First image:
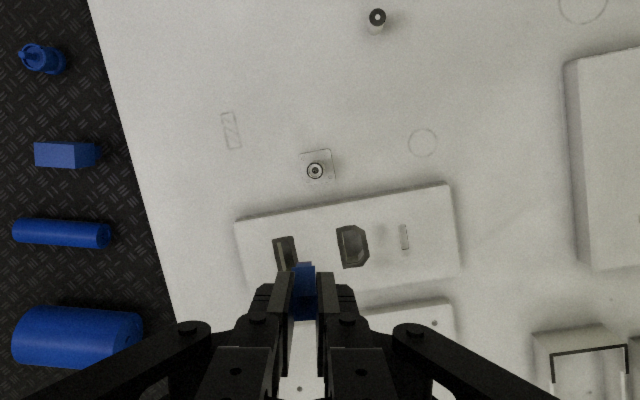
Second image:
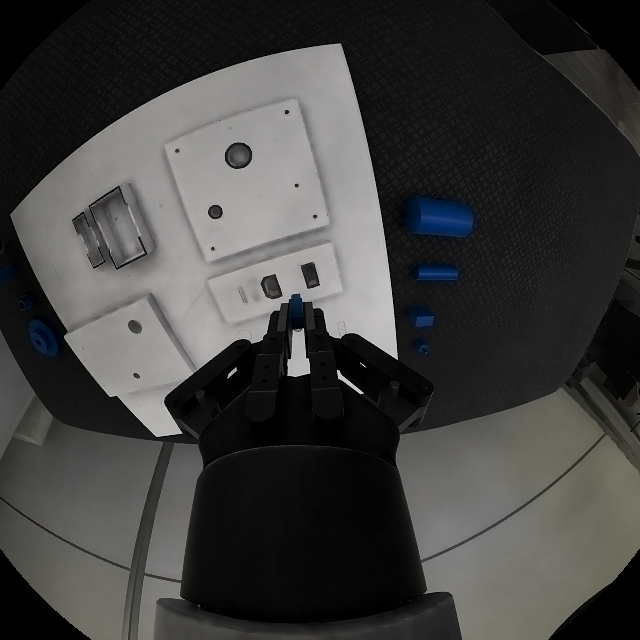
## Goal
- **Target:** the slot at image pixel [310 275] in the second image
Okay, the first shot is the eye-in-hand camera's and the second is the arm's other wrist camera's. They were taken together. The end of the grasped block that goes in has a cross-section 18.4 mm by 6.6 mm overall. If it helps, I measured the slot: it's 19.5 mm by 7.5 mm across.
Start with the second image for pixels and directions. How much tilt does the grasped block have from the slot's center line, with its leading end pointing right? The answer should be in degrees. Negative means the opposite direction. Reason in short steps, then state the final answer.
Leading end at (297, 304)
20 mm back along its center line: (297, 318)
If it were straight, that would be at (299, 318)
The difference has a component of 2.3 px left
At about 1.43 px/mm, that's 2.3 / 1.43 = 1.6 mm
Its rear end leans asin(1.6 / 20) = 5° that way, so its leading end points right
So: 5
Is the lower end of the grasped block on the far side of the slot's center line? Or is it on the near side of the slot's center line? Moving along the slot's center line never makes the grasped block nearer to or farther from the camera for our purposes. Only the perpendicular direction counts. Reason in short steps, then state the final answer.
The second image: leading end at (297, 304), slot at (310, 275)
The first image: leading end at (305, 281), slot at (286, 258)
Let g be the gap along the axis, d the offset away from the second image's camera, and s the offset to the right in the second image
s ≈ -15.1 mm
In the second image it looks 18.3 mm out along the axis: 0.4 g + 0.91 d + 0.07 s = 18.3
In the first image it looks 6.0 mm out along the axis: 0.36 g - 0.81 d + 0.46 s = 6.0
Solving: g = 42.1 mm, d = 2.7 mm
So: far side
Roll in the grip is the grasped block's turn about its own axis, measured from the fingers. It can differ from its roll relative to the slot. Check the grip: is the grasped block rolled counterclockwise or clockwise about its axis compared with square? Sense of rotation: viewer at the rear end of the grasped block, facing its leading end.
counterclockwise
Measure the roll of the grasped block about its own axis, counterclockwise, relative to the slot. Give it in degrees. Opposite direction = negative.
-6
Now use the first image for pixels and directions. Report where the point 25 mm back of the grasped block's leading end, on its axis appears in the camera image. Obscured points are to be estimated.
(304, 307)
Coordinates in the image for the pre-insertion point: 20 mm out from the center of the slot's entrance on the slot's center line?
(280, 271)
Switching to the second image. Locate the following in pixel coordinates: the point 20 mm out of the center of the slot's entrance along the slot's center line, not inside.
(313, 285)
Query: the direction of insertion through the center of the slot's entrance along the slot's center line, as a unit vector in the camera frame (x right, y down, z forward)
[-0.14, -0.53, 0.83]
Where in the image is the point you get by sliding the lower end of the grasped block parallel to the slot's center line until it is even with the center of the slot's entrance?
(294, 281)
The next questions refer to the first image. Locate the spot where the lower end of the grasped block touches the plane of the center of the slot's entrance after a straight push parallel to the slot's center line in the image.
(313, 251)
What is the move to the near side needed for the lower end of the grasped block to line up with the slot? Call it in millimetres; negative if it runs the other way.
-8.8
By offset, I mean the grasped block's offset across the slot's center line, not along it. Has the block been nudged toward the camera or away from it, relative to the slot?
Toward it
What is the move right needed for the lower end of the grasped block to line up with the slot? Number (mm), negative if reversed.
-12.6
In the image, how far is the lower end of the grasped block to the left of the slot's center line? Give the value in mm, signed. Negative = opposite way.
-12.6
